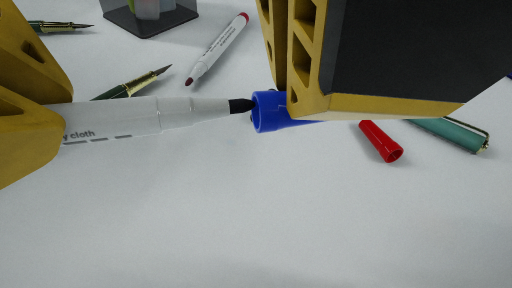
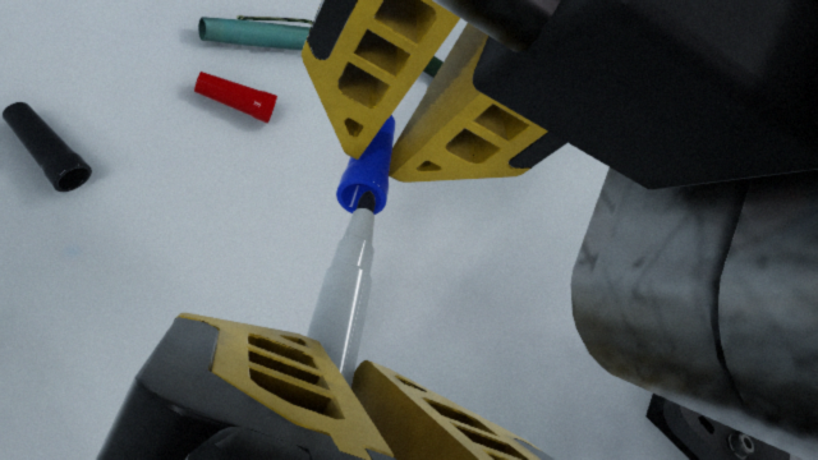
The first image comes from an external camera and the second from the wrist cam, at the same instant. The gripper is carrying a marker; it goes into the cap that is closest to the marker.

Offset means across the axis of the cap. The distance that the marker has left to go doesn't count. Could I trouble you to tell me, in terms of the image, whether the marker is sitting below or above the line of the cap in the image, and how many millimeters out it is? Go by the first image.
Above, 2.7 mm

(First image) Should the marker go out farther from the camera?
Yes
